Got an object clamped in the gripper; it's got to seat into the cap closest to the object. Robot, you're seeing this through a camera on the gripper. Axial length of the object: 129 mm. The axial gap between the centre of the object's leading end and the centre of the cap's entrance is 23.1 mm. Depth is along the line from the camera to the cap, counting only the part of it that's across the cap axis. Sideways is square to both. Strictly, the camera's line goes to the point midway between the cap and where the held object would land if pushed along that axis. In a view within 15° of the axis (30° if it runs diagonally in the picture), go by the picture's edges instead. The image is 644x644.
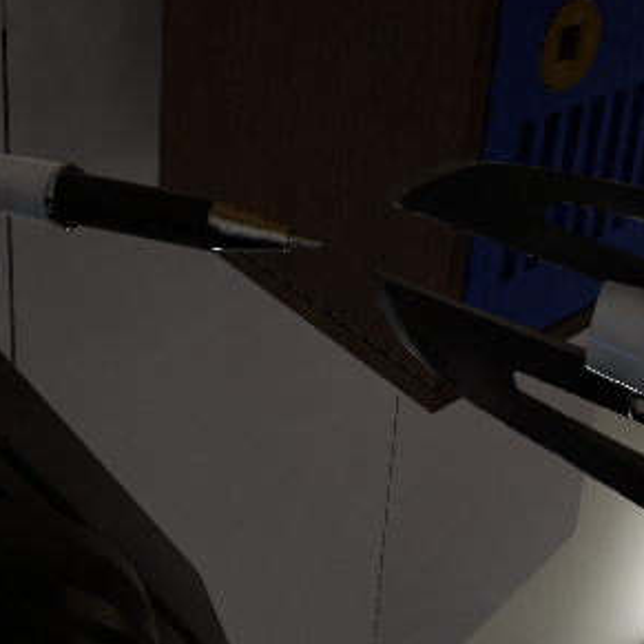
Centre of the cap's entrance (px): [600, 323]
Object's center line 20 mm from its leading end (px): [167, 215]
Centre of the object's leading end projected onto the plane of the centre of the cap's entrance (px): [585, 354]

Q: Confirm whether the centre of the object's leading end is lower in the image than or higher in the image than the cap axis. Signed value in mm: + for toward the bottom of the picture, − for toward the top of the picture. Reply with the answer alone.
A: +3.1

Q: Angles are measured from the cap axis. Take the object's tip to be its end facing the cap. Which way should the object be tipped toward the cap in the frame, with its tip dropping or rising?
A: dropping

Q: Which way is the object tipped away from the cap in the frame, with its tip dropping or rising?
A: rising

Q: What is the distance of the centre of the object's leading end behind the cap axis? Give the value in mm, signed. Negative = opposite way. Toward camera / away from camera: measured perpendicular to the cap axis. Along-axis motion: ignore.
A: -3.7
